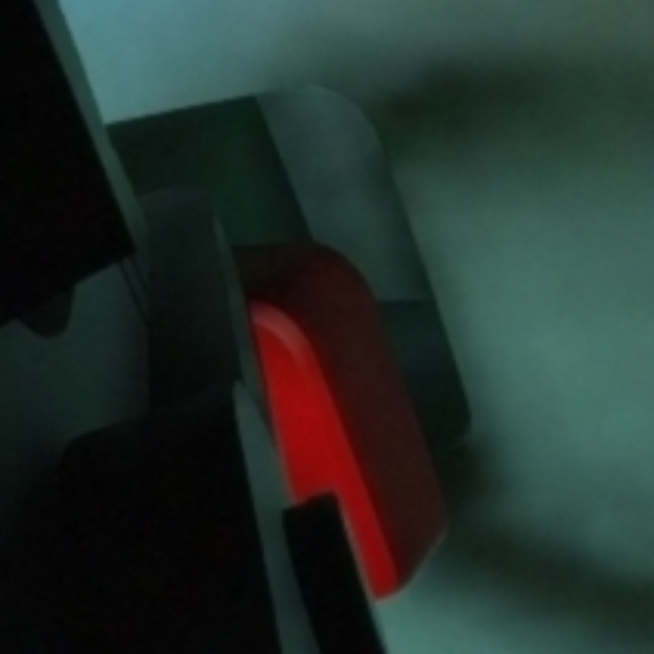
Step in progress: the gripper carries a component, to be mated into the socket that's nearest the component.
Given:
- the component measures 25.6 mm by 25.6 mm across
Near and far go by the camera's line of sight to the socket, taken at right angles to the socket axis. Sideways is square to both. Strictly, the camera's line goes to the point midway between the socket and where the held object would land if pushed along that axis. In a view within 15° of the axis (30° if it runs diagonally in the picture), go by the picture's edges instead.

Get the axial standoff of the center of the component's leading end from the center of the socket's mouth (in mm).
4.6

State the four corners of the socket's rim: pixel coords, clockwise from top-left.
(69, 131), (355, 75), (485, 458), (206, 423)

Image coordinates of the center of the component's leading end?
(278, 391)

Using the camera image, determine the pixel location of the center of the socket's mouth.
(268, 282)

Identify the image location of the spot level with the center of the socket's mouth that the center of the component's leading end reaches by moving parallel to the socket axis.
(312, 357)

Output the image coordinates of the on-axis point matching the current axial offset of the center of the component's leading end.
(232, 314)

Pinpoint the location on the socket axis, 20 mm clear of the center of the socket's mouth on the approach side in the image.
(90, 439)

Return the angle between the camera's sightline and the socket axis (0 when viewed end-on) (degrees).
51

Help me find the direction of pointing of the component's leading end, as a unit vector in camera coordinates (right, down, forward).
[0.66, -0.56, 0.49]

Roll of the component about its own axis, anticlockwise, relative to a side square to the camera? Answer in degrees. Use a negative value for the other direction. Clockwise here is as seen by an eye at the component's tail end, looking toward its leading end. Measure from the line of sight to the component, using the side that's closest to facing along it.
-34

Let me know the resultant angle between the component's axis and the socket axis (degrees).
1
